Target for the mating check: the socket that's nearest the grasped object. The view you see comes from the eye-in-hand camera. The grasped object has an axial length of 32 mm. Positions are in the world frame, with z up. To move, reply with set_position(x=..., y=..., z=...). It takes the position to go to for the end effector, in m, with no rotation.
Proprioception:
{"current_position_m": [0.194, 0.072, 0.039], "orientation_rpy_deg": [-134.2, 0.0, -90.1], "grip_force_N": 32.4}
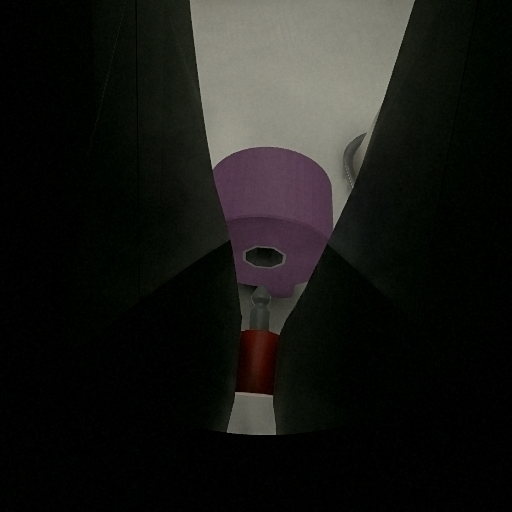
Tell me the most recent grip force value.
32.4 N
